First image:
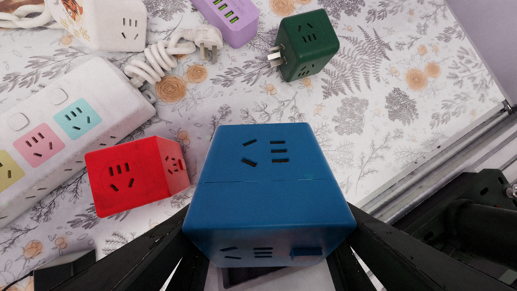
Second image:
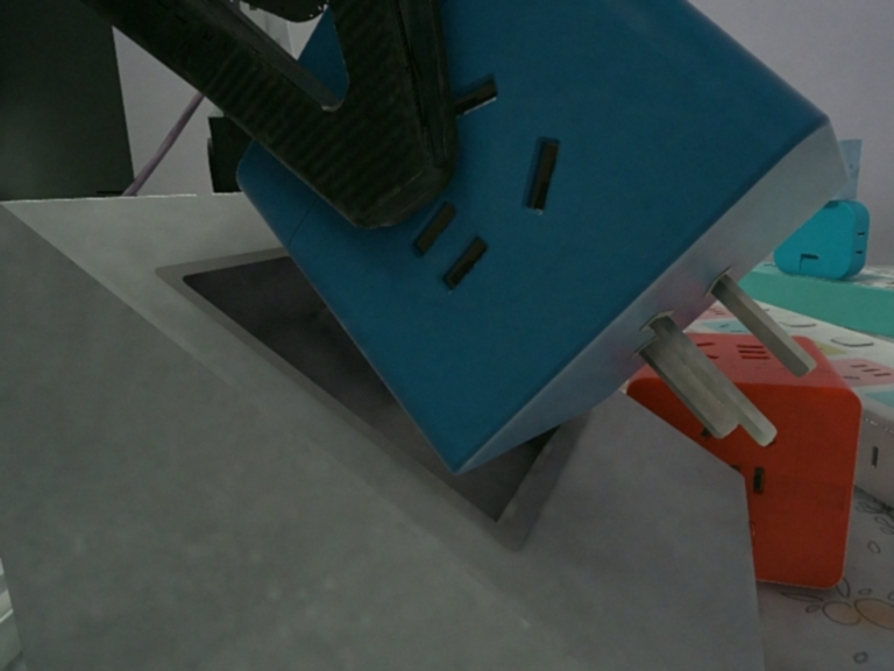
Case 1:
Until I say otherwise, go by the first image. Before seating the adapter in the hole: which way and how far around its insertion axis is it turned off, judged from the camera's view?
clockwise 13°
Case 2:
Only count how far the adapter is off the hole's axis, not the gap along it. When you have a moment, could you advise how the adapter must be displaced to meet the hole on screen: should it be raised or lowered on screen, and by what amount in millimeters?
Lowered, 1 mm
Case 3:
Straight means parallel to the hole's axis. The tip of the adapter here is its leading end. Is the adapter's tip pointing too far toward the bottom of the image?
Yes
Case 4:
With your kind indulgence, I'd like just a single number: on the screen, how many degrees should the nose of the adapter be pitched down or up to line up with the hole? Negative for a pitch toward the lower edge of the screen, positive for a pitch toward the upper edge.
+10°
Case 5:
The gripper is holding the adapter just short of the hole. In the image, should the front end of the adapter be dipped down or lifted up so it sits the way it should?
up
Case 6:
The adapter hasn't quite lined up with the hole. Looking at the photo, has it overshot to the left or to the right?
It has overshot to the right.
